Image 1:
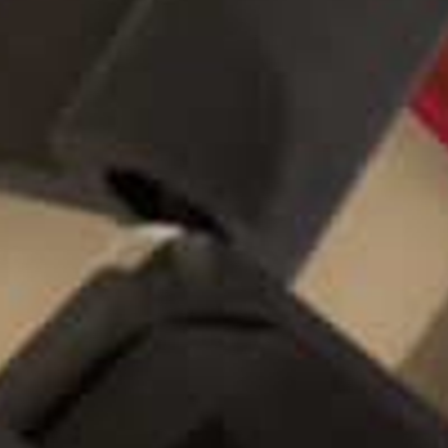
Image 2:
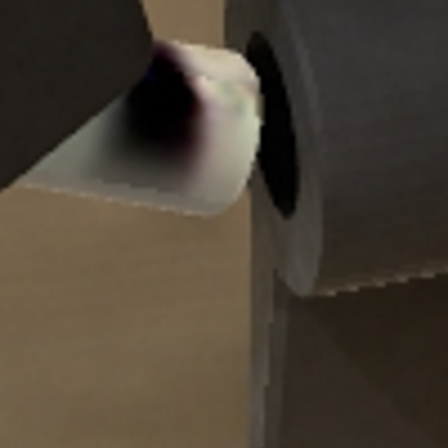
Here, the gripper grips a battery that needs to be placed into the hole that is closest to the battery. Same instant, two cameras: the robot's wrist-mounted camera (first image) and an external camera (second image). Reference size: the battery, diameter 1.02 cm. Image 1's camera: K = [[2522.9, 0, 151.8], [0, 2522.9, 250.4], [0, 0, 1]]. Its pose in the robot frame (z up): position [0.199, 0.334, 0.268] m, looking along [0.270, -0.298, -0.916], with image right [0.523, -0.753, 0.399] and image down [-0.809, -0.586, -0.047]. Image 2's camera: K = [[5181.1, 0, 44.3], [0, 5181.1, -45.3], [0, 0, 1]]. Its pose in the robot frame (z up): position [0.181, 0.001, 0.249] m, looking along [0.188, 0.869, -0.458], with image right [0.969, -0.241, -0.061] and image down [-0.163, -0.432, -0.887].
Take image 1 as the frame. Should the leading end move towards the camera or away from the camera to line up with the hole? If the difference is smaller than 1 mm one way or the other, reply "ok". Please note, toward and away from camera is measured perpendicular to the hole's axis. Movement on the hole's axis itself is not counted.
ok
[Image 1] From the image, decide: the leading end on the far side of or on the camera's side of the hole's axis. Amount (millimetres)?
0 mm
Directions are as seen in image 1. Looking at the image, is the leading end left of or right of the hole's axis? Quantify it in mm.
Right, 3 mm
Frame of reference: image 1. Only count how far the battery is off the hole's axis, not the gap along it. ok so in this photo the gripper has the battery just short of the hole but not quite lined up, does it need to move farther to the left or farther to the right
farther to the left
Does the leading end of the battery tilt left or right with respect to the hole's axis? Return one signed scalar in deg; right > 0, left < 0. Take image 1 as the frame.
-6
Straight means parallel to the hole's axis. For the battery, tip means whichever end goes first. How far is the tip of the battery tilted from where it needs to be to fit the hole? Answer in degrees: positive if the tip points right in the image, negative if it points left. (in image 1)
-6°
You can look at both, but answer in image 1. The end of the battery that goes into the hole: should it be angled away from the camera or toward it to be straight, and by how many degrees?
Toward the camera, 20°
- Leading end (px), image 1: (181, 257)
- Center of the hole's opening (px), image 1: (169, 213)
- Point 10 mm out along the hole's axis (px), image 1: (101, 318)
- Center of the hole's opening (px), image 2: (271, 125)
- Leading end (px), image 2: (245, 138)
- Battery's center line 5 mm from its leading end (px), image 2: (171, 125)
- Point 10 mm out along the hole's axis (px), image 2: (118, 152)
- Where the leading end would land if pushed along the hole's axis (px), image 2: (282, 132)
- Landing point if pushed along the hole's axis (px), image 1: (198, 232)
